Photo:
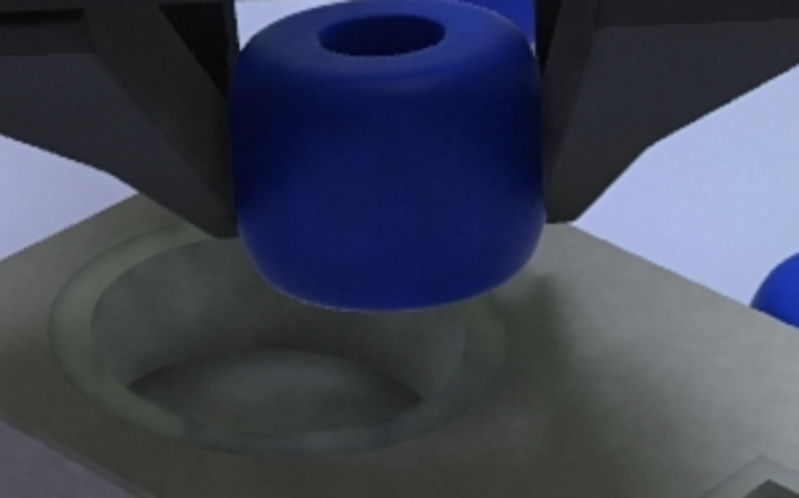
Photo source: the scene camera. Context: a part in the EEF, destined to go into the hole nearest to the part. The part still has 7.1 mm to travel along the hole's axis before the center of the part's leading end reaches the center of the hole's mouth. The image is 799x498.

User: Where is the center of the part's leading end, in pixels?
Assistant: (395, 264)
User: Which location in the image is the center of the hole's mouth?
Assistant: (278, 328)
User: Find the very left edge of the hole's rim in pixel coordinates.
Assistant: (90, 318)
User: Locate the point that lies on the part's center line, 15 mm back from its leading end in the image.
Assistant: (385, 103)
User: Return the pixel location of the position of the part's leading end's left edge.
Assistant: (254, 271)
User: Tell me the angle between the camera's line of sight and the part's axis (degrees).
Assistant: 67
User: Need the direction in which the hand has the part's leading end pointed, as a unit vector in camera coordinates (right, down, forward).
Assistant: [0.06, 0.91, 0.41]
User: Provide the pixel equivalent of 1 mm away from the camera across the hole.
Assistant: 6.0
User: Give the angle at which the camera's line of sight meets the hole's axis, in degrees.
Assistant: 58
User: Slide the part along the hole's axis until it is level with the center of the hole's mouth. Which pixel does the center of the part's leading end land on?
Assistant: (391, 333)
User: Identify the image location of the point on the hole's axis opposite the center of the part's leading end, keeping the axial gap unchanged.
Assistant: (281, 260)
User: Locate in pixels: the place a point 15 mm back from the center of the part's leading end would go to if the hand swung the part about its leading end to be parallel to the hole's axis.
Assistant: (405, 113)
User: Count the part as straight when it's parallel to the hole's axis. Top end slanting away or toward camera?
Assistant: away
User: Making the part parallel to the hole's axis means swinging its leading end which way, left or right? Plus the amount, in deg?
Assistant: 6 deg left
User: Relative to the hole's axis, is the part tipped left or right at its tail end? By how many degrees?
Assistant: 6 deg left
